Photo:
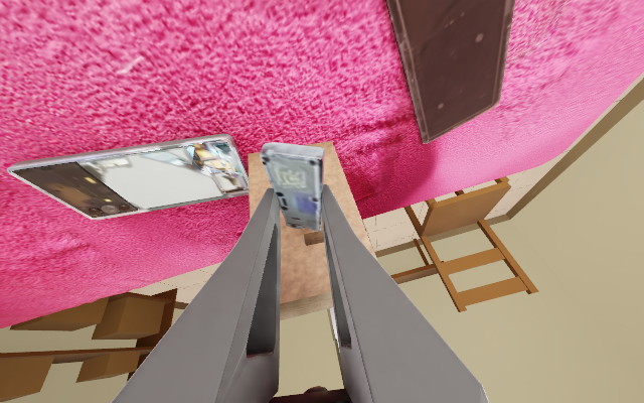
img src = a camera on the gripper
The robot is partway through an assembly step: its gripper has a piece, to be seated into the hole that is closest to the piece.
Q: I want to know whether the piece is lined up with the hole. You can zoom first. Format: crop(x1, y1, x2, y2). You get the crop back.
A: crop(210, 90, 440, 320)
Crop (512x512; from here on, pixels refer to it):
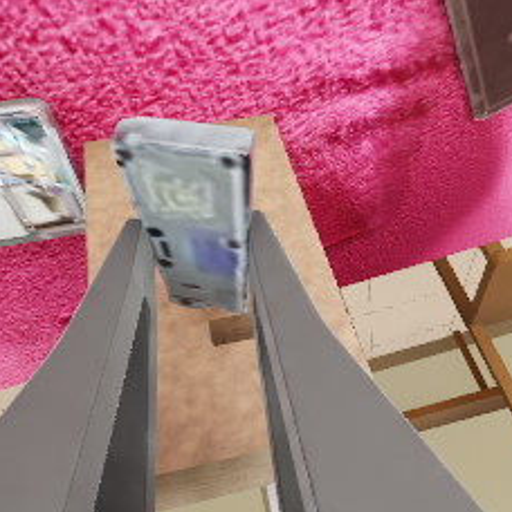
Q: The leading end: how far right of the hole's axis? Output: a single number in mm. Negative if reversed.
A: -11
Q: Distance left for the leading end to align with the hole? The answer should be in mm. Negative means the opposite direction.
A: -11
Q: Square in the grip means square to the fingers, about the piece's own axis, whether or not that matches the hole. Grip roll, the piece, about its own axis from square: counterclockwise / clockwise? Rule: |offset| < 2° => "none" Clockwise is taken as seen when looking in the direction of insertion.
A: Clockwise
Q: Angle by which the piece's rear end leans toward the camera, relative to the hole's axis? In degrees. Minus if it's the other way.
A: 6
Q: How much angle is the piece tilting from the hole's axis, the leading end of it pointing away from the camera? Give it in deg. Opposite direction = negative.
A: 6
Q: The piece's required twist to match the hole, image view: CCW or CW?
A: CCW
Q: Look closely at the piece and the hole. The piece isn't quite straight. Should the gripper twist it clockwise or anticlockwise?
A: anticlockwise
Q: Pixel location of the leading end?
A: (209, 303)
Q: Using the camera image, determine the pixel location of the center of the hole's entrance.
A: (250, 325)
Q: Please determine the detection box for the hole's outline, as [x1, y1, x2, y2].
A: [203, 303, 297, 347]
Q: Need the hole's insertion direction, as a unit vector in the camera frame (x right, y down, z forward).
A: [0.01, 0.58, 0.82]
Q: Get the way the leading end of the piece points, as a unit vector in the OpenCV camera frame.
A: [0.00, 0.49, 0.87]
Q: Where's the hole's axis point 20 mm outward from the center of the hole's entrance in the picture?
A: (249, 292)
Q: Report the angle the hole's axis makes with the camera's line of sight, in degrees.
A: 26°
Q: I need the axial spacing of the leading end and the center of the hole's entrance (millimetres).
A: 17 mm
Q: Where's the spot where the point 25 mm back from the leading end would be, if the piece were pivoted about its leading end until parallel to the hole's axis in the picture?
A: (201, 250)
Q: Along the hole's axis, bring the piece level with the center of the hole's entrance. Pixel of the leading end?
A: (214, 331)
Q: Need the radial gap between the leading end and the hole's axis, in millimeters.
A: 11 mm
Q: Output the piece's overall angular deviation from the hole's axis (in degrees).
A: 6°
